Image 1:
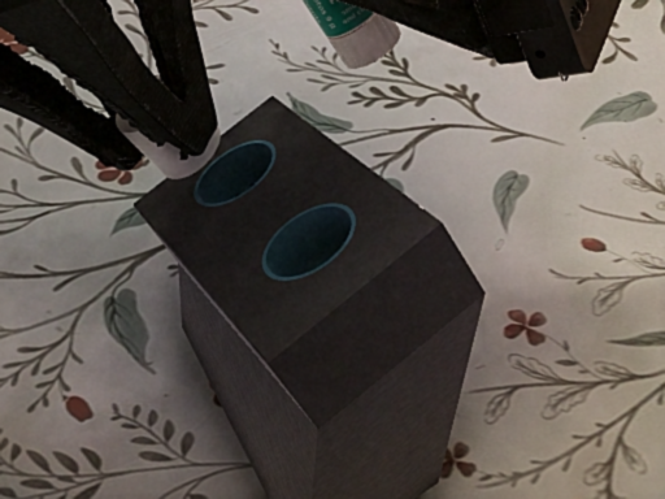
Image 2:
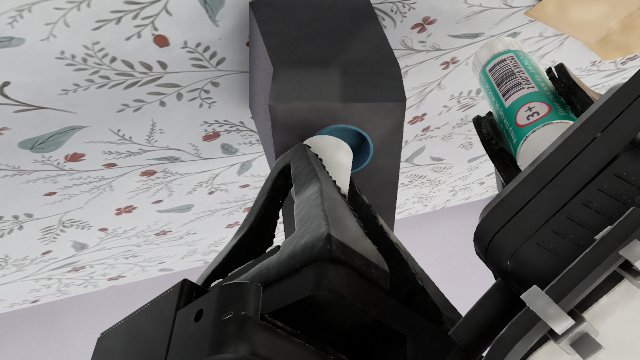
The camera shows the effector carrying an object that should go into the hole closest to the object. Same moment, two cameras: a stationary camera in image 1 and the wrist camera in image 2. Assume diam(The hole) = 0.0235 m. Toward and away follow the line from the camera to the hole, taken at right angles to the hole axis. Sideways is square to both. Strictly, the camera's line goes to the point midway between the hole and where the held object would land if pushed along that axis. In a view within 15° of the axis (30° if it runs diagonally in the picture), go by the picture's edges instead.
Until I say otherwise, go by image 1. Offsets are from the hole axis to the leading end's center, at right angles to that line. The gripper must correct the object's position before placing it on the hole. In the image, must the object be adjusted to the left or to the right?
To the right

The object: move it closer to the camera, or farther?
Closer

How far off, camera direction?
6.5 mm too far from the camera.

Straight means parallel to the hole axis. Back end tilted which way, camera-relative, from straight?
Toward the camera.

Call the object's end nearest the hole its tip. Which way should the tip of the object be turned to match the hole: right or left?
Left
